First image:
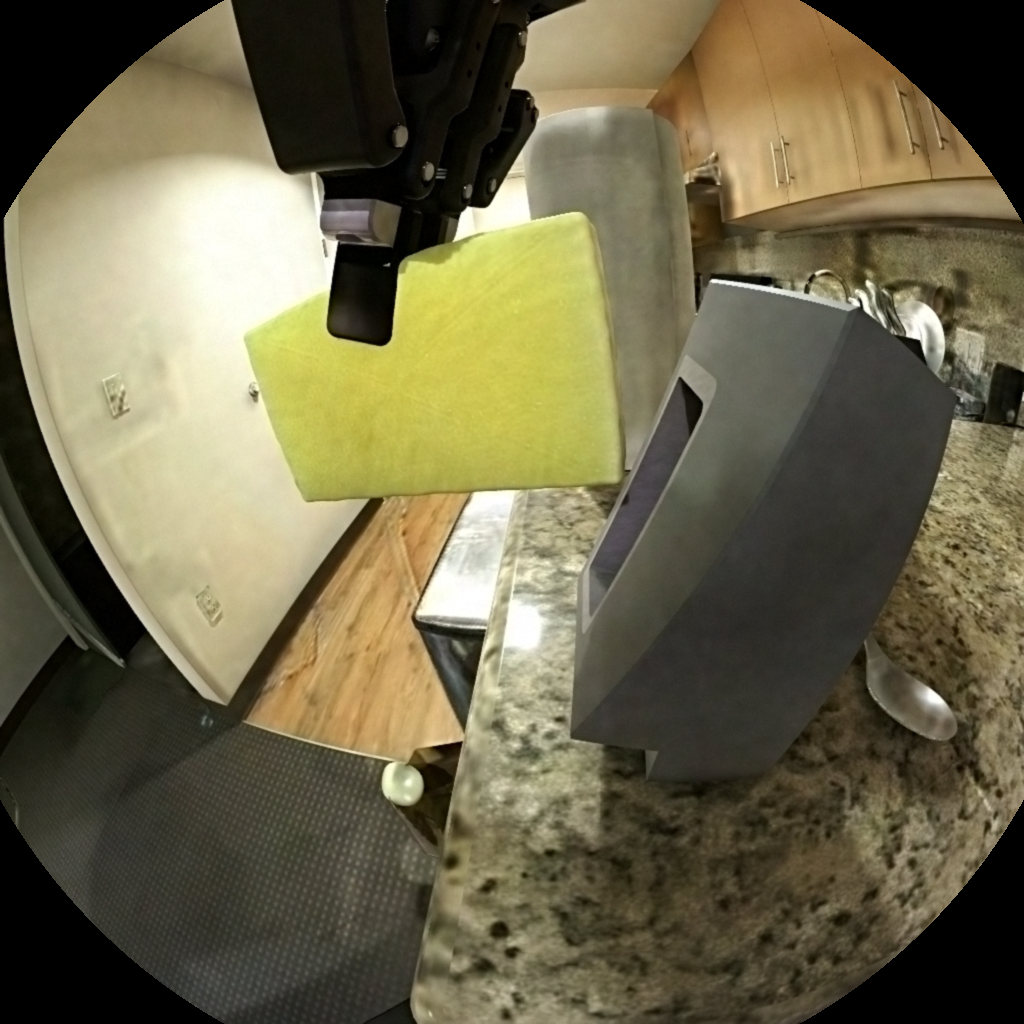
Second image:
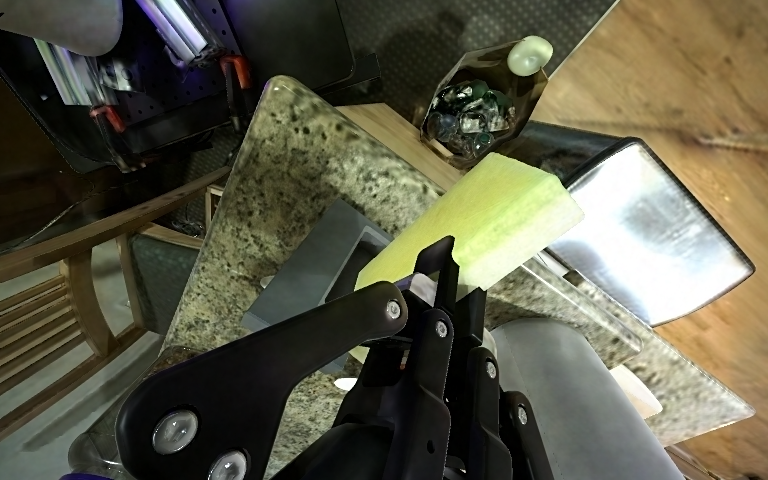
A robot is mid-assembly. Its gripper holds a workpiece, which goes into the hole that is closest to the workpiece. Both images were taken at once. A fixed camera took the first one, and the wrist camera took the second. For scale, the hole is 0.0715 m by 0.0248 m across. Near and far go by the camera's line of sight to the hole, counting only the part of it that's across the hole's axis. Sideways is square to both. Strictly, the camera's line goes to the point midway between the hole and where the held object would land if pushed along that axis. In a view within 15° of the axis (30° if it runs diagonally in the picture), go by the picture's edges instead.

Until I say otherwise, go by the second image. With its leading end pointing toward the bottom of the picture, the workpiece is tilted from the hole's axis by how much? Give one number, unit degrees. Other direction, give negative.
5
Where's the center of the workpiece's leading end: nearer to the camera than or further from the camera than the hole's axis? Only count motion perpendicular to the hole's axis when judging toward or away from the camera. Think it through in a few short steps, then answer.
The second image: leading end at (362, 314), hole at (360, 271)
The first image: leading end at (615, 348), hole at (635, 505)
Let g be the gap along the axis, d the offset away from the second image's camera, and s the offset downward in the second image
s ≈ 23.6 mm
In the second image it looks -15.3 mm out along the axis: 0.57 g + 0.82 d - 0.08 s = -15.3
In the first image it looks 15.5 mm out along the axis: 0.95 g + 0.25 d + 0.19 s = 15.5
Solving: g = 19.5 mm, d = -29.9 mm
So: Nearer
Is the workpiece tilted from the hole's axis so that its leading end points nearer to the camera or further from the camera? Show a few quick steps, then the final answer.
Leading end at (362, 314)
50 mm back along its center line: (424, 263)
If it were straight, that would be at (410, 286)
The difference has a component of 32.5 px further from the camera
At about 1.43 px/mm, that's 32.5 / 1.43 = 22.7 mm
Its back end leans asin(22.7 / 50) = 27° that way, so its leading end points nearer to the camera
So: Nearer
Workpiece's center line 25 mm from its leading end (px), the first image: (520, 359)
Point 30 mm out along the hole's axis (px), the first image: (532, 473)
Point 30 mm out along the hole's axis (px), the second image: (380, 254)
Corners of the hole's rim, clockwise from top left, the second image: (365, 230), (389, 247), (354, 322), (322, 302)
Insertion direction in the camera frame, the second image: [-0.51, 0.46, 0.73]
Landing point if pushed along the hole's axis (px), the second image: (349, 321)
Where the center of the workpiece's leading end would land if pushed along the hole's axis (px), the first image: (684, 374)
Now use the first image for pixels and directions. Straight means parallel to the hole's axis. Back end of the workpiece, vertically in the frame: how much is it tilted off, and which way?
23°, down
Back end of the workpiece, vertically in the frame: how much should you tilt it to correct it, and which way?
23°, up
